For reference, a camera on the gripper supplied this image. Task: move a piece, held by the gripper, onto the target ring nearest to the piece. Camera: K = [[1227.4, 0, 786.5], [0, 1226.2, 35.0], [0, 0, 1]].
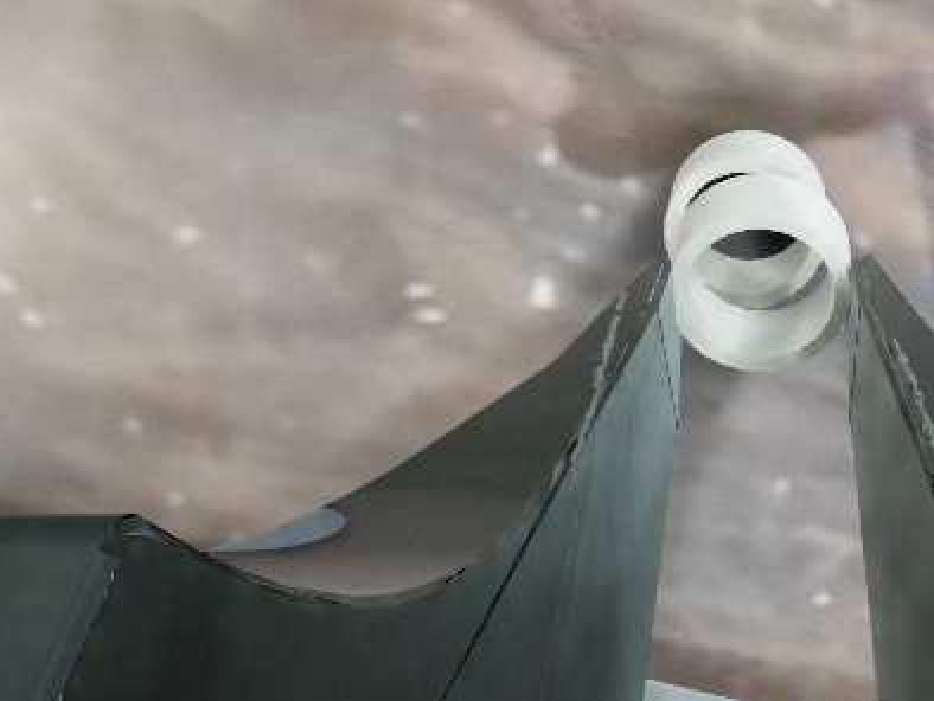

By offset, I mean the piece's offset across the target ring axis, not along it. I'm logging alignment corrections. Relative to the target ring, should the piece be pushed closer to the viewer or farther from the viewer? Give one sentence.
It should be pushed farther from the viewer.
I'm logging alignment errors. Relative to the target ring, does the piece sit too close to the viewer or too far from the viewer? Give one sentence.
It sits too close to the viewer.
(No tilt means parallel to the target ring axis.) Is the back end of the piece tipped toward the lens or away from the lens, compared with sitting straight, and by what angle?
Away from the lens, 6°
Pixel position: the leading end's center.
(761, 250)
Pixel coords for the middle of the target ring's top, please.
(745, 234)
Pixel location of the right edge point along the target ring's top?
(827, 241)
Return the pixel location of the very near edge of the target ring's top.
(751, 156)
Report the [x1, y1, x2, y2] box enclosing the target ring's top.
[663, 157, 826, 308]
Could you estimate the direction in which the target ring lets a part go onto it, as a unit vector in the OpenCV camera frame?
[0.01, -0.25, 0.97]
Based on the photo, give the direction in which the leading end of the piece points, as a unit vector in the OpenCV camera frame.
[0.01, -0.36, 0.93]
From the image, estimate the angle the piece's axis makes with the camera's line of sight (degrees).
31
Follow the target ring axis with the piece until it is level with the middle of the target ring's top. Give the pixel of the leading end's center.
(763, 218)
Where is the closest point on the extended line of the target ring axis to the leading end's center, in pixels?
(742, 266)
